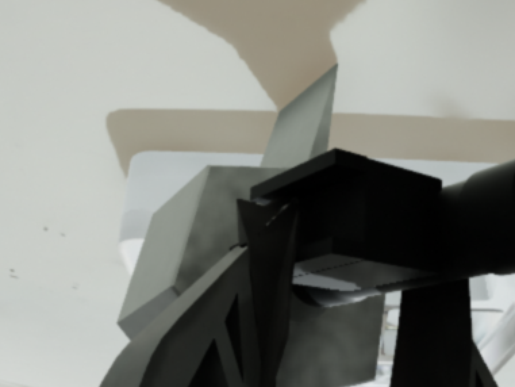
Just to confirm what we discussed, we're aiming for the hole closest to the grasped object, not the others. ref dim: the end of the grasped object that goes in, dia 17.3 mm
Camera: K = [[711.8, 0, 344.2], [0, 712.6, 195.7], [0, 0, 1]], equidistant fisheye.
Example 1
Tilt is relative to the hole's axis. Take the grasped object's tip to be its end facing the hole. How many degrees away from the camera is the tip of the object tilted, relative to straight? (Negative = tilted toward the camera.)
8.5°
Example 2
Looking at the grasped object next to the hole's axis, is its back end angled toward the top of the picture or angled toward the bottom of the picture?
down
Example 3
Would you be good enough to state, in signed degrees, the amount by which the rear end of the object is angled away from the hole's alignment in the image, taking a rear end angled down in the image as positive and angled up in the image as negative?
+8.4°
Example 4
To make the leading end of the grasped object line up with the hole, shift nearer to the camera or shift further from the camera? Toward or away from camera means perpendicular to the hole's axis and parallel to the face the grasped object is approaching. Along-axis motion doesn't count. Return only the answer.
nearer
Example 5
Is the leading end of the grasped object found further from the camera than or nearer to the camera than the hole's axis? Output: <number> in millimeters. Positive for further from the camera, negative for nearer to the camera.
2.5
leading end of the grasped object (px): (315,267)
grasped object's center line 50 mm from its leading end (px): (486,224)
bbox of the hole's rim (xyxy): [253, 230, 332, 321]
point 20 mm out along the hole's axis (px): (351,243)
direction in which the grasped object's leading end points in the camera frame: [-0.59, 0.22, 0.78]
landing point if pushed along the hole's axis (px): (303,274)
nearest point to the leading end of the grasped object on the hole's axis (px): (306,268)
